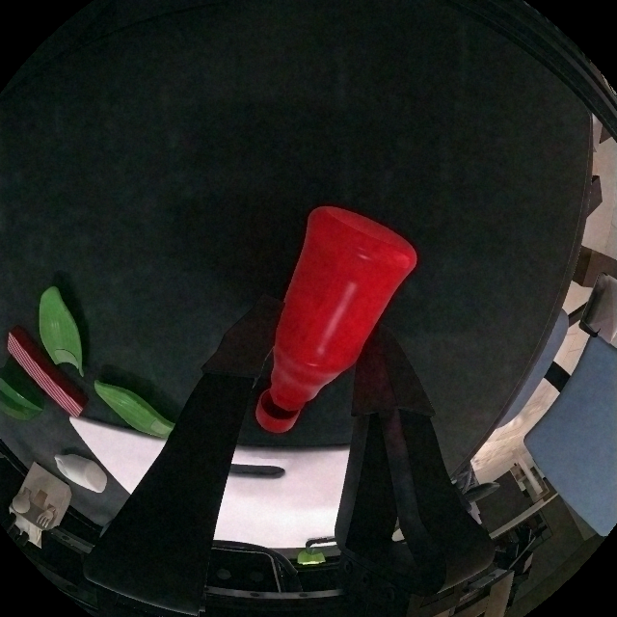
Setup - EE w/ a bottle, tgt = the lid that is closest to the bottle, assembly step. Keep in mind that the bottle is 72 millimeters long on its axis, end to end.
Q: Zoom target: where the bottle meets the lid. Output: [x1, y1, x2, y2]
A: [190, 260, 440, 510]
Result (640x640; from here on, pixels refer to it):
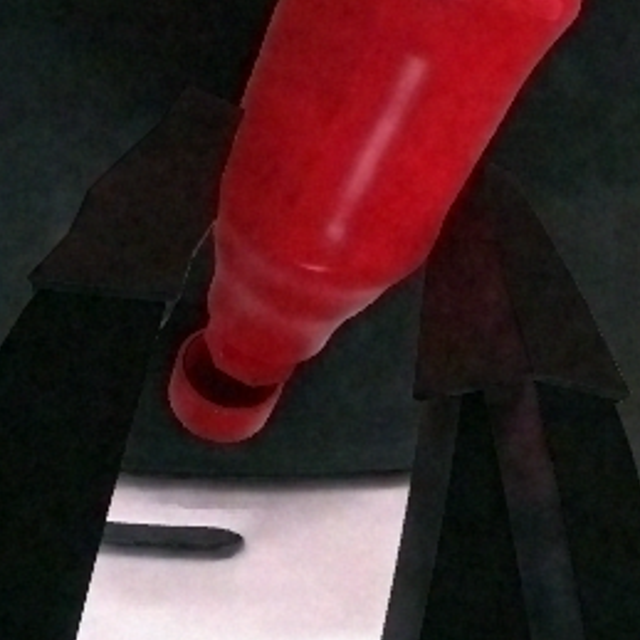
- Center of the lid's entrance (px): (231, 367)
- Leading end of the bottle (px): (252, 345)
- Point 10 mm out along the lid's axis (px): (243, 335)
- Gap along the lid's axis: 17.8 mm
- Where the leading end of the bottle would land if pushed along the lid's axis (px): (229, 402)
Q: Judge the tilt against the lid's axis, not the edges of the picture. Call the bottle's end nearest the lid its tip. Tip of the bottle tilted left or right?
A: Left
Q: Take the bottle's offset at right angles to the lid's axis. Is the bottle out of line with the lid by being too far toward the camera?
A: Yes
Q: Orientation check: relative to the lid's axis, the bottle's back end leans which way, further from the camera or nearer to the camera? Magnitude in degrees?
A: 0 degrees
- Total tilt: 3 degrees
